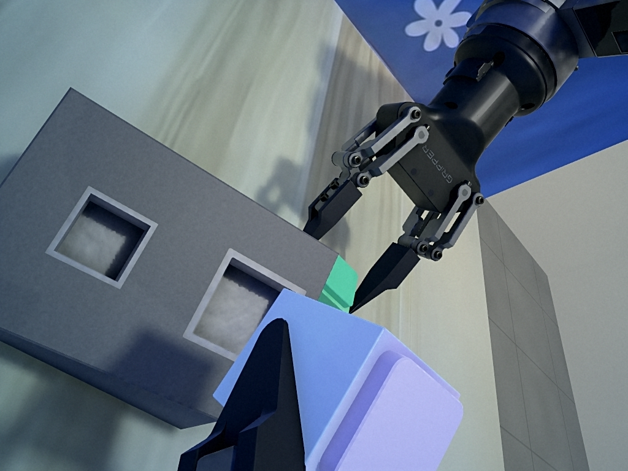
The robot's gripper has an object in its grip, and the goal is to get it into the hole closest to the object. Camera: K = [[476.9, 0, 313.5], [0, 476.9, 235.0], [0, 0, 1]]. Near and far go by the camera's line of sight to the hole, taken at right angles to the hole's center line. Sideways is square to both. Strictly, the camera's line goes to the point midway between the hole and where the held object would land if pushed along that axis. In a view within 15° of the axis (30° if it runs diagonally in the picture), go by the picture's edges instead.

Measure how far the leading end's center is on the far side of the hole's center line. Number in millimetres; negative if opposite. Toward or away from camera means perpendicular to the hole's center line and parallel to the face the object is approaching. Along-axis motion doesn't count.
-6

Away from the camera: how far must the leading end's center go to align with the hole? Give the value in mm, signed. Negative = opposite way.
+6

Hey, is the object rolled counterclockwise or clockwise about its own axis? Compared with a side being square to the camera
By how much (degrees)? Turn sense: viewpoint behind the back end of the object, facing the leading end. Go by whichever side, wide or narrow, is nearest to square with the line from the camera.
clockwise, 1 degree

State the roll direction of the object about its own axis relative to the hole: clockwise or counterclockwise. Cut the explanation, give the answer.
clockwise

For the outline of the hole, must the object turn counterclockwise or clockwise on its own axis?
counterclockwise

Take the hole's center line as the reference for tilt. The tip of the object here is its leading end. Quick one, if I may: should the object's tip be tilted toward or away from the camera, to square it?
Away

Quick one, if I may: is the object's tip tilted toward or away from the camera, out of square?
Toward

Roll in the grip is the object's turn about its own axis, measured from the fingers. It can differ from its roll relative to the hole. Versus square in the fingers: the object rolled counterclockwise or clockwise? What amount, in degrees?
0 degrees

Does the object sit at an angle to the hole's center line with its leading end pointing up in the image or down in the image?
up

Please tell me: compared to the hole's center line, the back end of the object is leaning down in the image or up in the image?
down

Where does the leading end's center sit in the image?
[290, 367]

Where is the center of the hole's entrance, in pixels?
[248, 312]

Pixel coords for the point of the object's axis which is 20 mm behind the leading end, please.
[334, 396]

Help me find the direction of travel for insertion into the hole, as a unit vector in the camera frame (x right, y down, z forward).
[-0.44, 0.08, 0.89]

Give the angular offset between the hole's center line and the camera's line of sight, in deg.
19 degrees

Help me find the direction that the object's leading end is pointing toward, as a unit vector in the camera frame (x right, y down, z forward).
[-0.56, -0.11, 0.82]

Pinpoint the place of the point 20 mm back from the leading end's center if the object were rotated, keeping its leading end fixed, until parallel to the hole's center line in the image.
[324, 382]

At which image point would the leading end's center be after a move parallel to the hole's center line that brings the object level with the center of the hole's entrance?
[223, 339]

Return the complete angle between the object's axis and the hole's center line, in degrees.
14 degrees
